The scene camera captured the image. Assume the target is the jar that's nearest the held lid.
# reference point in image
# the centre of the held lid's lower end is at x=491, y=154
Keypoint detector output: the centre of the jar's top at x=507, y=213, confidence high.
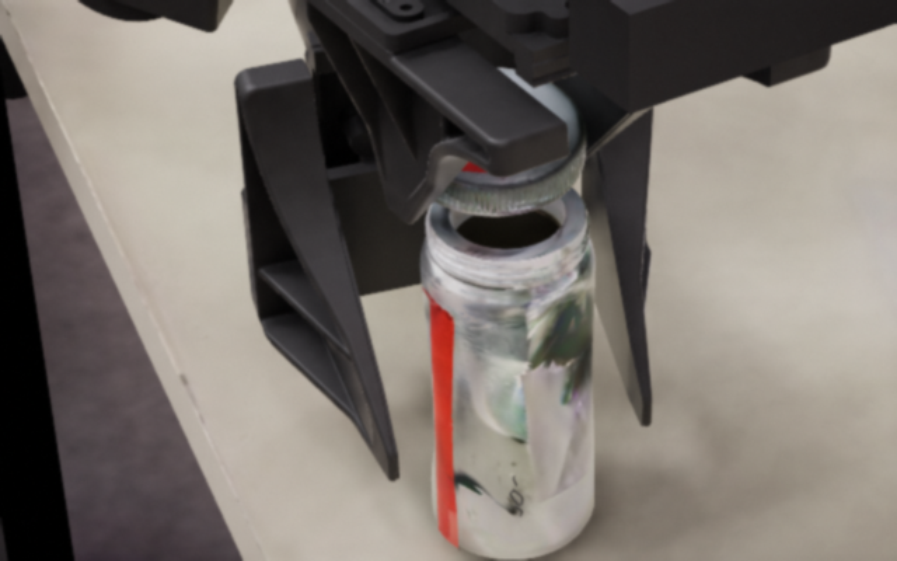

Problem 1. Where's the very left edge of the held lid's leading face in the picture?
x=397, y=152
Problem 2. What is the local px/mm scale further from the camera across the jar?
2.1
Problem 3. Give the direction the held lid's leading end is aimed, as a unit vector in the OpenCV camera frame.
[-0.02, 0.71, 0.70]
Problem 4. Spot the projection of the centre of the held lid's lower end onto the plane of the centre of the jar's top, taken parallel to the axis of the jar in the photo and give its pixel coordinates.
x=492, y=196
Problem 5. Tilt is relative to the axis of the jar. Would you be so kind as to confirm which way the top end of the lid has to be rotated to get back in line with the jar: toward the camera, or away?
Away
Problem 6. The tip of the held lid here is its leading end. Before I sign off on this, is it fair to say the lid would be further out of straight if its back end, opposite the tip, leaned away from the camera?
No
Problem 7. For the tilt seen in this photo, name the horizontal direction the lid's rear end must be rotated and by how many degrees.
Left, 3°
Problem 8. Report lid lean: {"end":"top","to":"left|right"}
{"end":"top","to":"right"}
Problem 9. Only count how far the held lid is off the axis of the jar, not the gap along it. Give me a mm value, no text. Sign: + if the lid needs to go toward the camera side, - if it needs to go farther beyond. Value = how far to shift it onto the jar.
7.9
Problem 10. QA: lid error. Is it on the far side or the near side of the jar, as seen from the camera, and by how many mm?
Far side, 7.9 mm
